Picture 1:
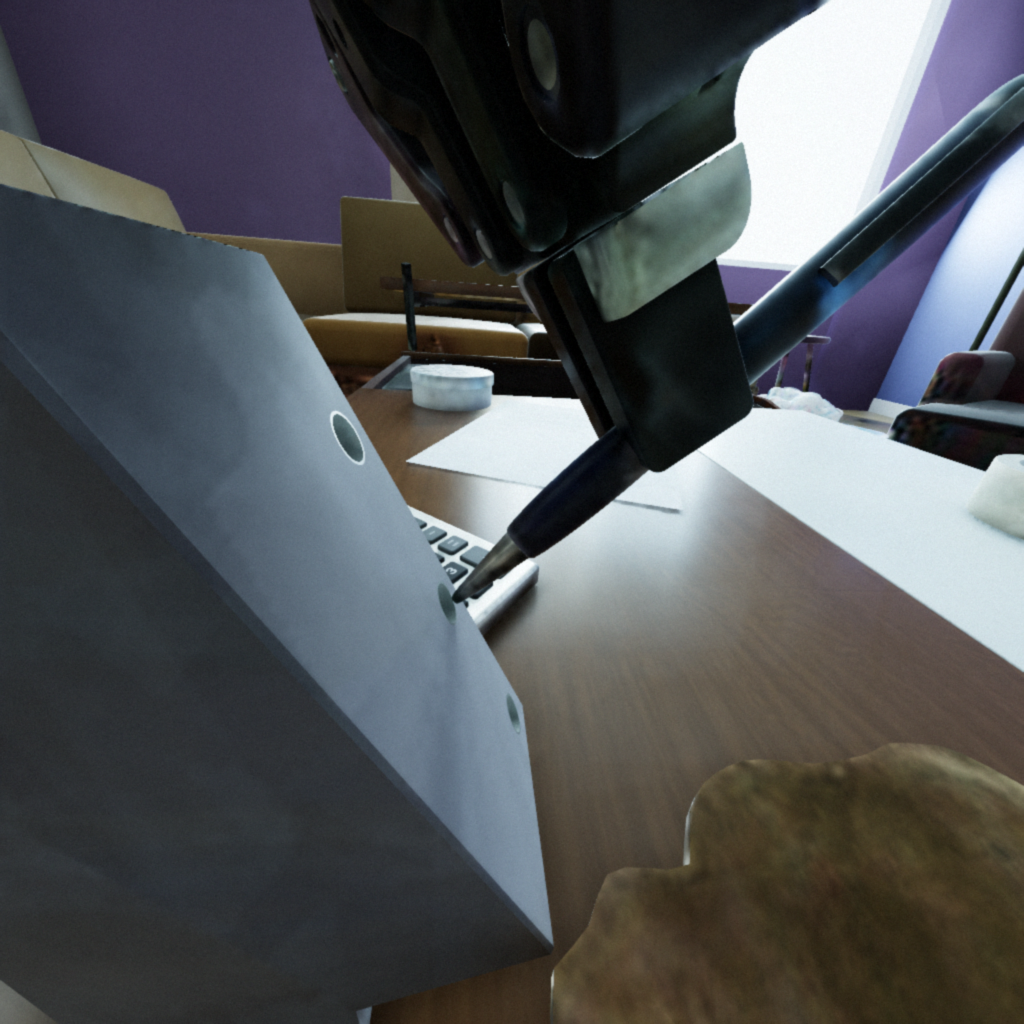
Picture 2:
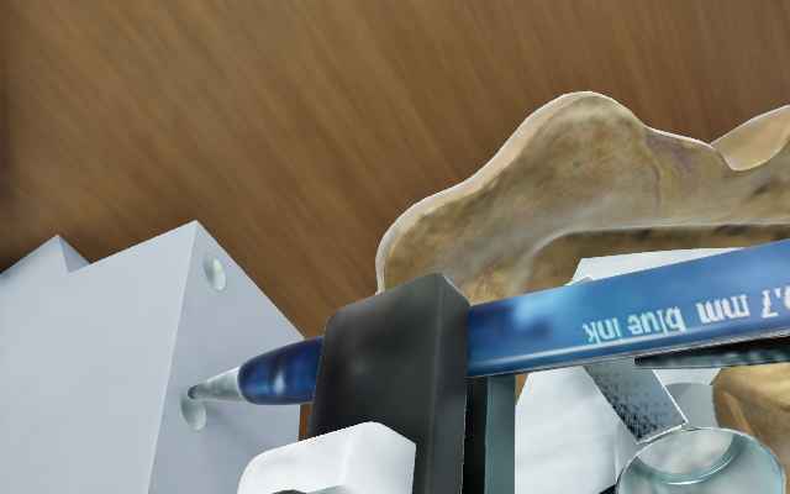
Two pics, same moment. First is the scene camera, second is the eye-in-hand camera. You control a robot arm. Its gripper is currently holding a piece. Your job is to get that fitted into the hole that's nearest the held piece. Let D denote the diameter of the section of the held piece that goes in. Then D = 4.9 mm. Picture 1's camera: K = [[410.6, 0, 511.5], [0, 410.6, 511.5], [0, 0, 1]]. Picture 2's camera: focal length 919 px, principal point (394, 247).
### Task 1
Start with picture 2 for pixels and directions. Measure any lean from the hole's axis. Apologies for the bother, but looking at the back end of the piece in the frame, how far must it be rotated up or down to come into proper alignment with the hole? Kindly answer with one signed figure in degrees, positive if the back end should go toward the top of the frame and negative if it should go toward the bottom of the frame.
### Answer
+6°
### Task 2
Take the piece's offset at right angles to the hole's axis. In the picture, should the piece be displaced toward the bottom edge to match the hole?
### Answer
Yes
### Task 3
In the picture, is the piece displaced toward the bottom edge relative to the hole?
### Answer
No
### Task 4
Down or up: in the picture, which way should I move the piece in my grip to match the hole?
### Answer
down
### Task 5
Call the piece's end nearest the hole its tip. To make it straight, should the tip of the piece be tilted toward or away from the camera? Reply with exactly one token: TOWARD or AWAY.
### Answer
TOWARD
